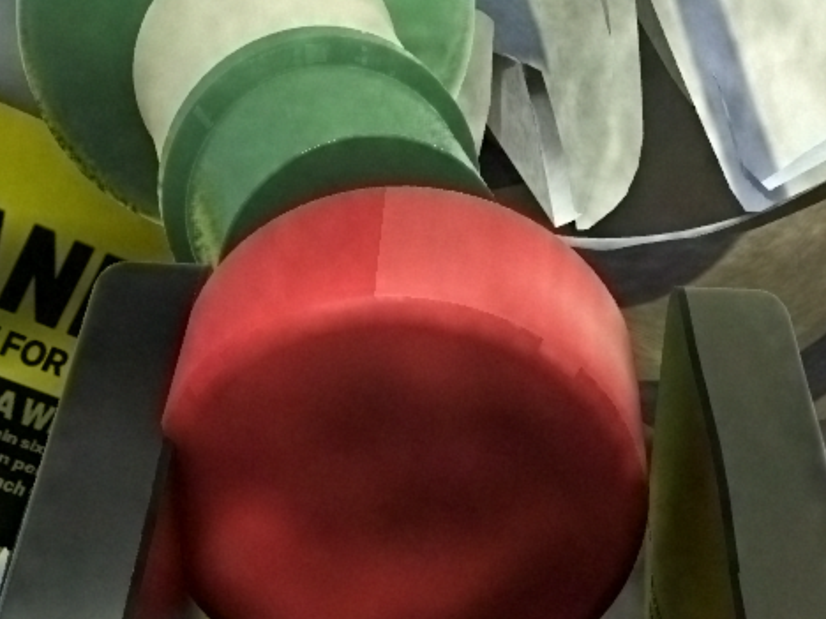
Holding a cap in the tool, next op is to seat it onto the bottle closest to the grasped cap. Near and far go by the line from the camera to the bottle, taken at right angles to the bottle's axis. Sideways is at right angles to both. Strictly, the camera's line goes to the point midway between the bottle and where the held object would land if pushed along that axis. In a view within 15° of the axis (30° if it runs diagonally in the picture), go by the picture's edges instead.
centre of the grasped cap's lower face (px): [408, 383]
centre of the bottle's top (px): [367, 280]
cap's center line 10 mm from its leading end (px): [401, 482]
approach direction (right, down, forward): [-0.22, -0.33, 0.92]

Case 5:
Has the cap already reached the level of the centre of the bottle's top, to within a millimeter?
no
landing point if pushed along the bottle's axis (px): [333, 243]
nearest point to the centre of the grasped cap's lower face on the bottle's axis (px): [446, 426]

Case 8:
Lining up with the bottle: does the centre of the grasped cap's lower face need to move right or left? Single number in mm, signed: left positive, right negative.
-1

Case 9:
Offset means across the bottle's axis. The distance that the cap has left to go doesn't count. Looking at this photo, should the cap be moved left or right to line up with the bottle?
It should be moved right.

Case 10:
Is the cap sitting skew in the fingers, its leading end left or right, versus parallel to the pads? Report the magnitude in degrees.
right, 1.3 degrees

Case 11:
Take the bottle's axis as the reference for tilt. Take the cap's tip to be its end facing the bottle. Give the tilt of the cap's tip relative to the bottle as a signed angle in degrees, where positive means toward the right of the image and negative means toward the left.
+16.2°

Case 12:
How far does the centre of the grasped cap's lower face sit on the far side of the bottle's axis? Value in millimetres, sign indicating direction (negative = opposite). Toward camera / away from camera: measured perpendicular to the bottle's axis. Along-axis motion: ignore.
-4
